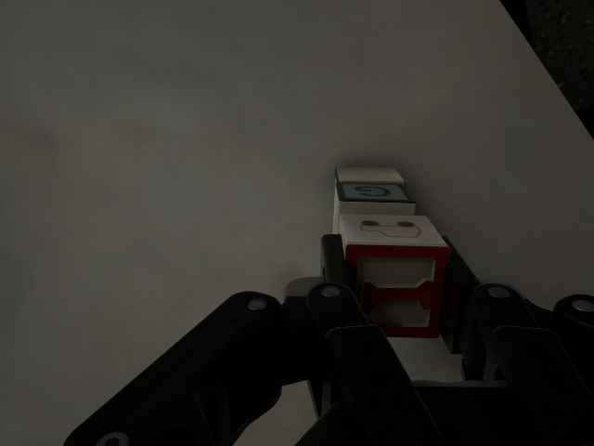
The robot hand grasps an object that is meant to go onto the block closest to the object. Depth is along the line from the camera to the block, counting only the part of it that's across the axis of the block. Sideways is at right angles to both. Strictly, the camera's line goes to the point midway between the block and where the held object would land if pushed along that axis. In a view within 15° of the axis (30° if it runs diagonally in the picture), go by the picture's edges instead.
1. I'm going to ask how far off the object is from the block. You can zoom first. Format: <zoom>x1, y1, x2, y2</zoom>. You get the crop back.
<zoom>280, 150, 470, 340</zoom>
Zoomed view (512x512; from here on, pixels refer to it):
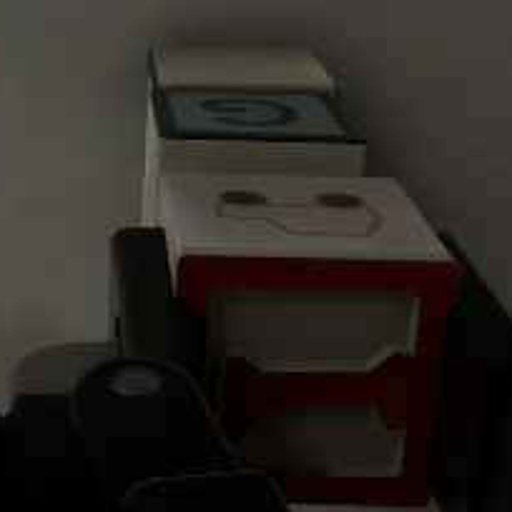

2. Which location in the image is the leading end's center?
(270, 282)

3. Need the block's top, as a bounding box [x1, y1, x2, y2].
[147, 133, 370, 335]

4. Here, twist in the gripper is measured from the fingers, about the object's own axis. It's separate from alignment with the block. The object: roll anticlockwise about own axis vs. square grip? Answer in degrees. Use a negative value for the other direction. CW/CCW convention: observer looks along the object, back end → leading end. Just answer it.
0

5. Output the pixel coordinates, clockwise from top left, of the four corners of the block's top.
(157, 133), (370, 140), (351, 335), (147, 329)

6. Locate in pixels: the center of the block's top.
(256, 237)

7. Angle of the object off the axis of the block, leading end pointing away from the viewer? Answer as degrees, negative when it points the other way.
-1

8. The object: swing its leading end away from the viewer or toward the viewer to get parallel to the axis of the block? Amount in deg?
1° away

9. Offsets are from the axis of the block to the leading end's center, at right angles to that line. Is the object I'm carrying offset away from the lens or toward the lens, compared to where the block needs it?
It's offset toward the lens.

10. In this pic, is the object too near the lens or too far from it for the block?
Too near

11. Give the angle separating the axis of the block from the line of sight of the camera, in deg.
21

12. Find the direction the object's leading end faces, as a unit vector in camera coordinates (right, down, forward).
[0.02, -0.32, 0.95]

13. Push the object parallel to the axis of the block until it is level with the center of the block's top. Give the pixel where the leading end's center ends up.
(250, 227)

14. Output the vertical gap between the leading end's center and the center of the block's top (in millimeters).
22
